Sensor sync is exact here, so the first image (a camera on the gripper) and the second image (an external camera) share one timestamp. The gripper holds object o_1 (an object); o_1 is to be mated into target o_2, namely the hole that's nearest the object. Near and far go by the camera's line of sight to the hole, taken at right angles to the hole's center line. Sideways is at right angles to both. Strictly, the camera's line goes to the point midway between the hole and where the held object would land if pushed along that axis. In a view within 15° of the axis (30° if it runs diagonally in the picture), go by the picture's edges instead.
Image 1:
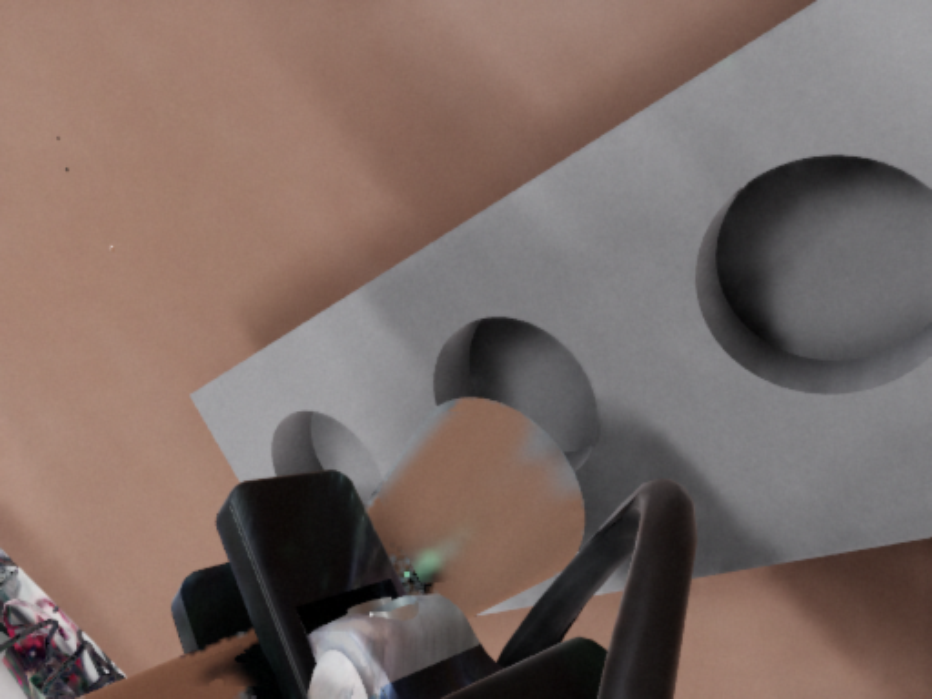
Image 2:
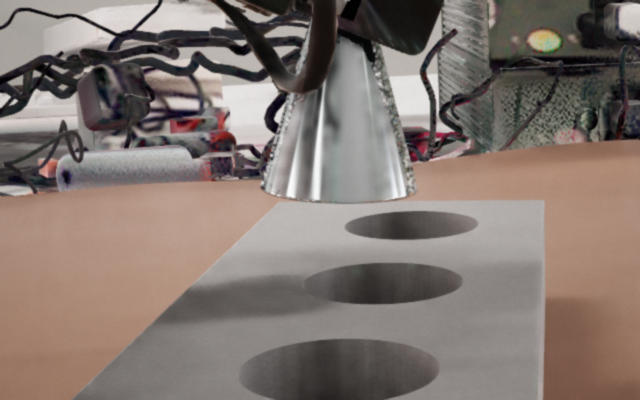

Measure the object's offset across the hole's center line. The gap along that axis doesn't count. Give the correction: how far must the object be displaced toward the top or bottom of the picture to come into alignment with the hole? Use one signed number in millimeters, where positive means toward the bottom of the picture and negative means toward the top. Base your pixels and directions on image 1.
-11 mm
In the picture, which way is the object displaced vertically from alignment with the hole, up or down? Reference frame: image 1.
Down
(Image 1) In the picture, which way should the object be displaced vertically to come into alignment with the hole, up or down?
Up
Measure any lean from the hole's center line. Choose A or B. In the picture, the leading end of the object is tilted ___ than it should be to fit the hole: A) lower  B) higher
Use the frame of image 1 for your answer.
A
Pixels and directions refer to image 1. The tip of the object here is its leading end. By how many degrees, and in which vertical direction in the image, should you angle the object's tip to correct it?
3° up
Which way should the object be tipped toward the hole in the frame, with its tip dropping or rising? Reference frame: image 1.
rising
